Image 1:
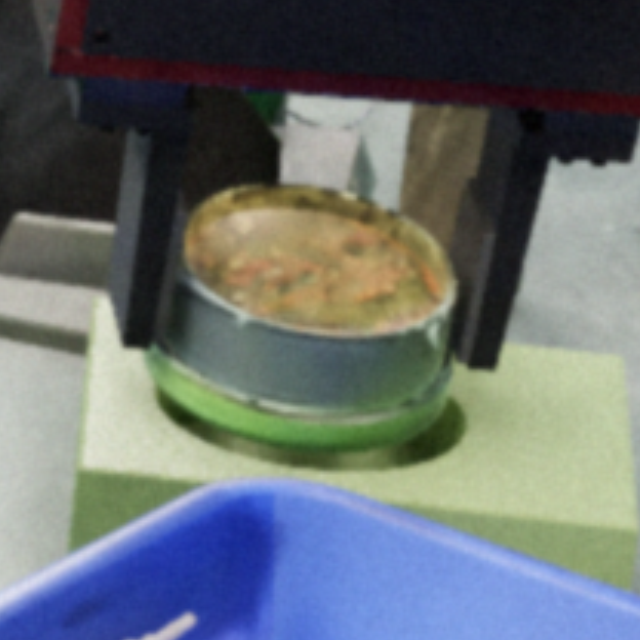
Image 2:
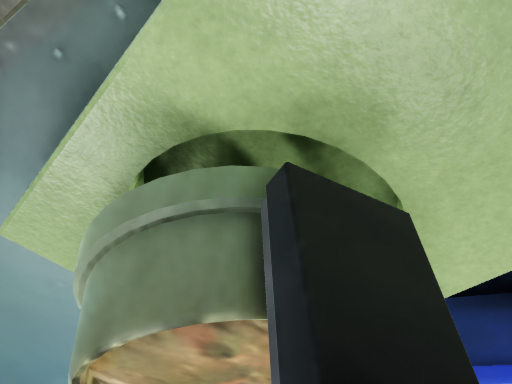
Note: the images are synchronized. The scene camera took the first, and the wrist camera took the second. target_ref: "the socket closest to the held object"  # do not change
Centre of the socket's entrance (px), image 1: (310, 406)
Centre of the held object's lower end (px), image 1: (294, 368)
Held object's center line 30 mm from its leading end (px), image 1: (316, 263)
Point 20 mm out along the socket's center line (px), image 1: (321, 329)
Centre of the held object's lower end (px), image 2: (232, 266)
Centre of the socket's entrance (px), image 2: (262, 245)
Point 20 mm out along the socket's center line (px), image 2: (254, 311)
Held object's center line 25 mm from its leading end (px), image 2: (236, 363)
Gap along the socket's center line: 7.2 mm
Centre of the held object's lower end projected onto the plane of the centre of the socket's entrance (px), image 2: (236, 245)
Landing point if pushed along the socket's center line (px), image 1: (290, 396)

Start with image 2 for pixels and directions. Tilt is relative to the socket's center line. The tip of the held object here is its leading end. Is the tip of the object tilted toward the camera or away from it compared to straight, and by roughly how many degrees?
Toward the camera, 3°

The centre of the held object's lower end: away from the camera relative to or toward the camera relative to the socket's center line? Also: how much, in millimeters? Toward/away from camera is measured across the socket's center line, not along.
Away, 1.2 mm

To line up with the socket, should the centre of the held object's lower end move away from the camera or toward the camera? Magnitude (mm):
Toward, 1.2 mm

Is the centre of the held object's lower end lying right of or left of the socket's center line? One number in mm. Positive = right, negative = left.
-6.8

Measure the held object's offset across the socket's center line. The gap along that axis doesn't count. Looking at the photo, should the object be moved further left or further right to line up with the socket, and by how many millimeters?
Further right, 6.8 mm

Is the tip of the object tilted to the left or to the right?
The tip is tilted to the left.

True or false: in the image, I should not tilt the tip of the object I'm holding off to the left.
True
